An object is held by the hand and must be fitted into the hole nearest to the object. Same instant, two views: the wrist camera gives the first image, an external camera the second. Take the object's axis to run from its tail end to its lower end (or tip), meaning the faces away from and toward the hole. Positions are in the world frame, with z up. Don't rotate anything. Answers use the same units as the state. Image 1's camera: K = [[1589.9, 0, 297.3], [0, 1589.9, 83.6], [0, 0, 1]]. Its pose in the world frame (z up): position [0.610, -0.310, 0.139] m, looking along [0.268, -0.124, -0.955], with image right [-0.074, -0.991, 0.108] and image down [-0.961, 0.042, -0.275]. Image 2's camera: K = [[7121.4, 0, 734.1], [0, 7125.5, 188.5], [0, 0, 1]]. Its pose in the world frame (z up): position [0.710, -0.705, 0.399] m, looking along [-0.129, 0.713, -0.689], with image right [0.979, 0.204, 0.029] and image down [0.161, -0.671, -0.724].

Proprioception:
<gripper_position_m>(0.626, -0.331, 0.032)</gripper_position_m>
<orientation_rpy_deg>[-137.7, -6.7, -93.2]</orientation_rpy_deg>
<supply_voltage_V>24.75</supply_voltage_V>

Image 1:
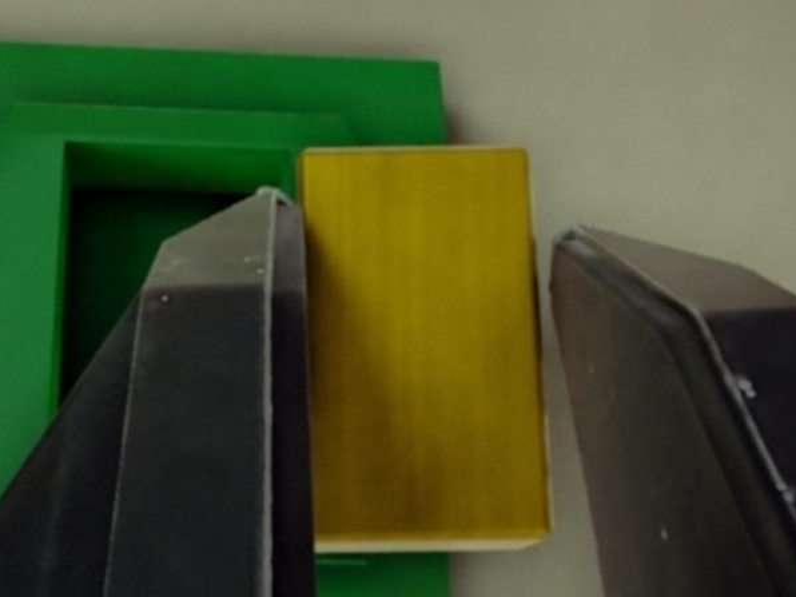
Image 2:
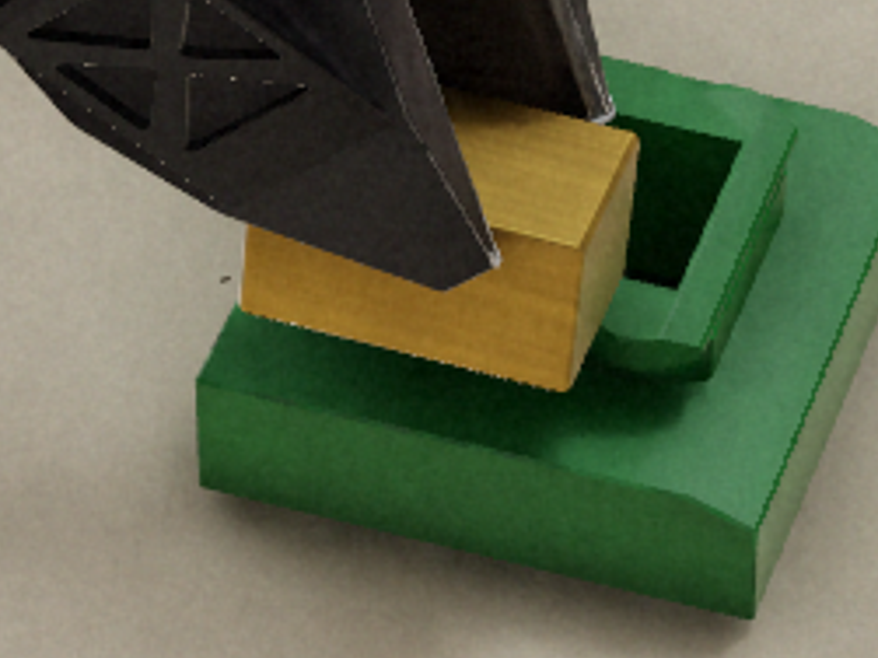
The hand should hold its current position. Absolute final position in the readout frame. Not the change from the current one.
(0.626, -0.331, 0.032)
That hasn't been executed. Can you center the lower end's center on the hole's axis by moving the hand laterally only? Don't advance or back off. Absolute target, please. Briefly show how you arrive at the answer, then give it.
Now at (0.626, -0.331, 0.032)
Move by (0.005, 0.017, 0.000)
x: 0.626 + 0.005 = 0.631
y: -0.331 + 0.017 = -0.314
z: 0.032 + 0.000 = 0.032
Answer: (0.631, -0.314, 0.032)
